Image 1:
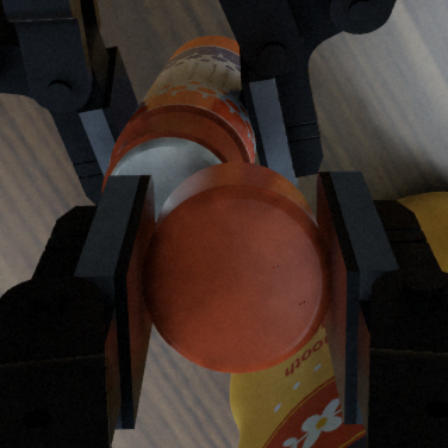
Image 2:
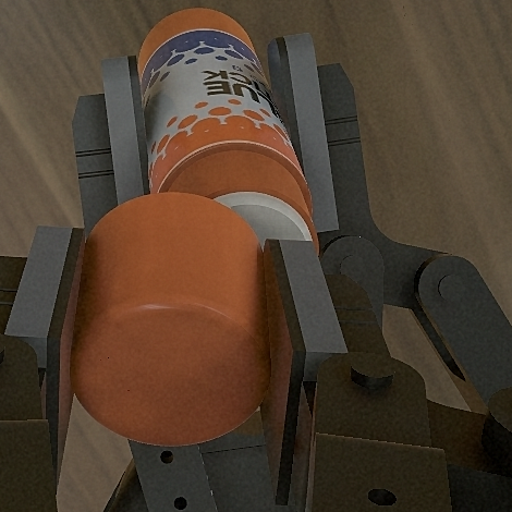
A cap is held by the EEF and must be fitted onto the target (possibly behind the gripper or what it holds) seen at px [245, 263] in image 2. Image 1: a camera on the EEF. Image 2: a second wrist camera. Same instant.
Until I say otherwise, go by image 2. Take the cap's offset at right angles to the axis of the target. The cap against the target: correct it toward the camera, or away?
away
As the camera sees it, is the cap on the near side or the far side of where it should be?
the near side
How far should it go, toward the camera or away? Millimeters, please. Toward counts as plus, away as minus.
-7 mm
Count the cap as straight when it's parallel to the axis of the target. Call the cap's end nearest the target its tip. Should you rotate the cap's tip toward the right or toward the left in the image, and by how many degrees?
Toward the left, 7°
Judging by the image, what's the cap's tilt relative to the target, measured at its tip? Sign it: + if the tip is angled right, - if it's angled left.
7°
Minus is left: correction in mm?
11 mm
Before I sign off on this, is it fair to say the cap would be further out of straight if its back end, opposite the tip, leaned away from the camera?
Yes
